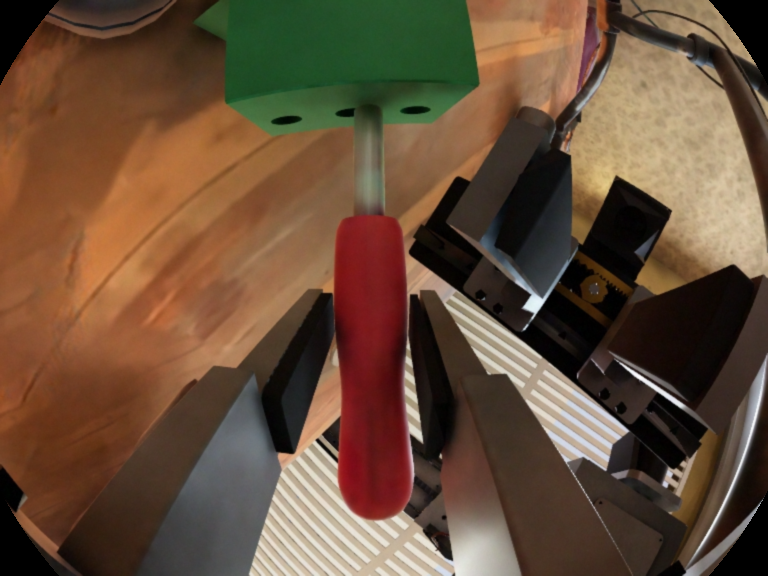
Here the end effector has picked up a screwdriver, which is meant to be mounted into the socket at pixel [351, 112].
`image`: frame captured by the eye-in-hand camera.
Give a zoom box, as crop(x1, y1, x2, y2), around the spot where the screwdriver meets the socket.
crop(270, 40, 440, 210)
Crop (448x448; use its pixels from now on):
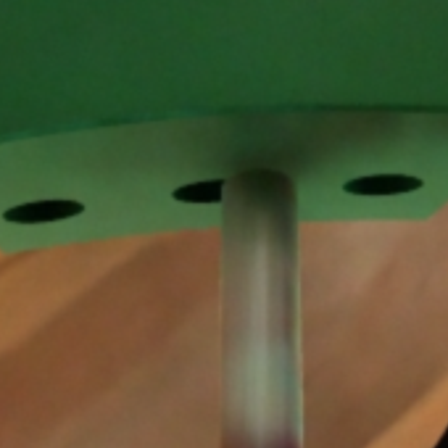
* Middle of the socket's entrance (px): [213, 191]
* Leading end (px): [259, 187]
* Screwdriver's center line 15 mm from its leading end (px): [260, 316]
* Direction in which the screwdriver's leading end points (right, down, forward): [-0.02, -1.00, -0.03]
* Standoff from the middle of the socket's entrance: 1.9 mm
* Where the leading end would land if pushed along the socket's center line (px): [258, 170]
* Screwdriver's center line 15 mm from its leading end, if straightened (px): [270, 326]
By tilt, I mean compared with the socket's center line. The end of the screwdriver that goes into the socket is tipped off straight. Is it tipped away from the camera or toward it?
away
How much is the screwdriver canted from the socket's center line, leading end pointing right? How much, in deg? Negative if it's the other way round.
4
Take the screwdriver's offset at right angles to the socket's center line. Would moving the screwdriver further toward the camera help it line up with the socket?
No
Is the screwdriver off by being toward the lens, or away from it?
Toward the lens, 7.1 mm.
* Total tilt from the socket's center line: 17°
